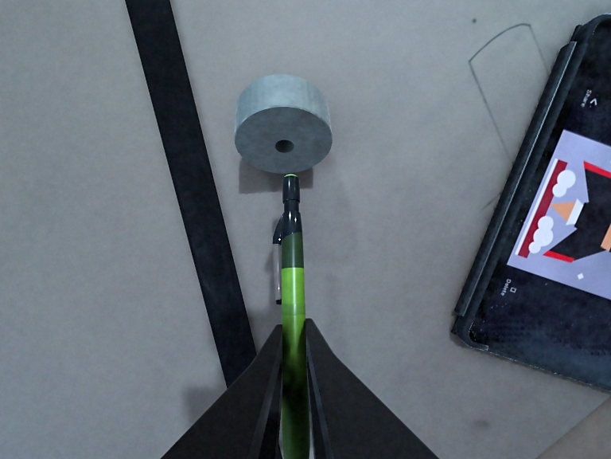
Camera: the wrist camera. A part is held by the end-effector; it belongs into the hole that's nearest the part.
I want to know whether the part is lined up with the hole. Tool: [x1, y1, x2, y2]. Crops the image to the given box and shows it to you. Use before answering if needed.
[220, 130, 330, 240]
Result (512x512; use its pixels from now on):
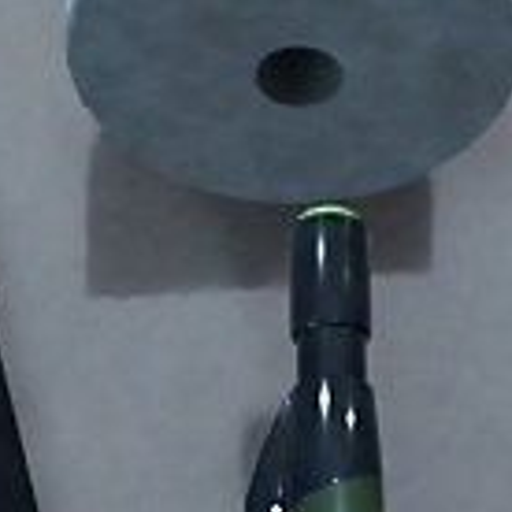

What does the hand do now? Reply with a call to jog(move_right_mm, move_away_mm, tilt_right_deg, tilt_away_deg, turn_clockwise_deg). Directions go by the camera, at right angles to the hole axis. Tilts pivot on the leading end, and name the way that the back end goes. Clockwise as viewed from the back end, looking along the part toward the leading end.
jog(-2.7, -2.1, 2, -3, 0)
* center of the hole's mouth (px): [299, 77]
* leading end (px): [328, 218]
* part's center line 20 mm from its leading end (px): [332, 371]
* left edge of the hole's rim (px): [255, 79]
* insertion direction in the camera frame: [-0.07, -0.94, 0.34]
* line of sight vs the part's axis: 60°
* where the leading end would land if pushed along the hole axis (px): [321, 88]
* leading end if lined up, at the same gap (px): [306, 209]
